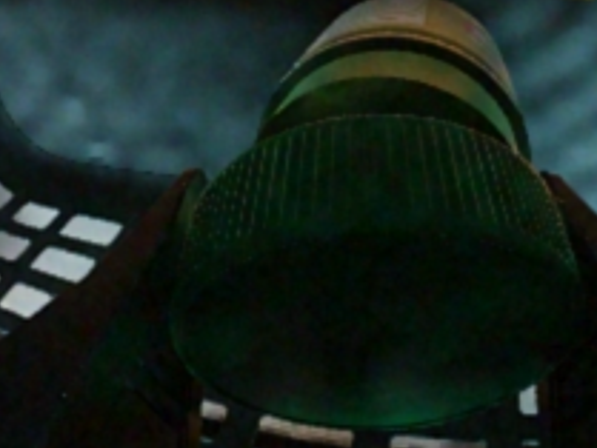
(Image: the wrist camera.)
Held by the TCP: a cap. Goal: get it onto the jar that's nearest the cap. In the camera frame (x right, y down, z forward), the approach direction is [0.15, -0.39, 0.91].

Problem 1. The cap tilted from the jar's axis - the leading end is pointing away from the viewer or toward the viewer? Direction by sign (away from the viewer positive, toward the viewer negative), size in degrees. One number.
-10.6

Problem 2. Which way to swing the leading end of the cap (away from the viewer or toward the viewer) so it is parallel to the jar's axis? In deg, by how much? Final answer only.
Away, 10.6°

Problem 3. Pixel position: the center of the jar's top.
[382, 215]

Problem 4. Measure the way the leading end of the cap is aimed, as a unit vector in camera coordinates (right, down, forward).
[-0.02, -0.57, 0.82]

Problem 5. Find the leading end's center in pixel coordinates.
[374, 265]

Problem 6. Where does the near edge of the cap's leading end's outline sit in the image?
[415, 114]

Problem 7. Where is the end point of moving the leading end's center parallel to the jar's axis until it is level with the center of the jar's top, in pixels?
[384, 219]

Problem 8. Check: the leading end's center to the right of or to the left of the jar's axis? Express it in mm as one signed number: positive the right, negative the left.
0.6

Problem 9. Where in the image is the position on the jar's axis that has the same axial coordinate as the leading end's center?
[372, 262]

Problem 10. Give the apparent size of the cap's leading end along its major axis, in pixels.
367 px

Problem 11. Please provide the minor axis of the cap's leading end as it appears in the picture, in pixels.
240 px

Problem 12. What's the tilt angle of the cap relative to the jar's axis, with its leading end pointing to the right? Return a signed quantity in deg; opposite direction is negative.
-11.3

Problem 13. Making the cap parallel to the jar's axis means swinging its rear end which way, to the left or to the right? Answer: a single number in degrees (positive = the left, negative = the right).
11.3

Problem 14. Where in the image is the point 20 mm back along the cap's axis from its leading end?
[379, 363]

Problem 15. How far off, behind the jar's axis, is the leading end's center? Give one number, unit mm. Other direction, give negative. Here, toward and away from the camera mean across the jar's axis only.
0.7
